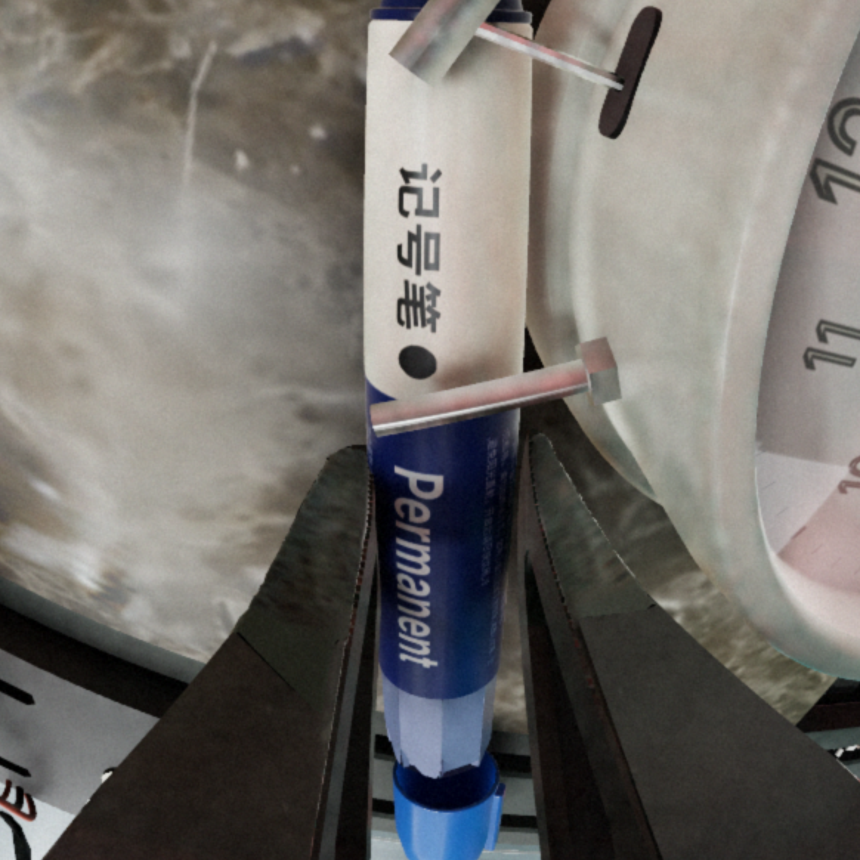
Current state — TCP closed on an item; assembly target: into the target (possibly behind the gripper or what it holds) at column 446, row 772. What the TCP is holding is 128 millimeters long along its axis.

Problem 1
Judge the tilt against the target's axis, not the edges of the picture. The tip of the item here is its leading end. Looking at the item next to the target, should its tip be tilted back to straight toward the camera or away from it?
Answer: Its tip should be tilted back toward the camera.
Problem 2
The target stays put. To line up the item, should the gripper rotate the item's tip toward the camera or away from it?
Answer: Rotate the tip 3° toward the camera.
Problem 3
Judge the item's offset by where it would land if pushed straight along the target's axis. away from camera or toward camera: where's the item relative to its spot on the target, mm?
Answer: toward camera, 2 mm
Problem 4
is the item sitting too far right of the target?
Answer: no
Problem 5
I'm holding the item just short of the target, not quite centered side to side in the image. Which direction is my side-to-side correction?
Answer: Rightward.
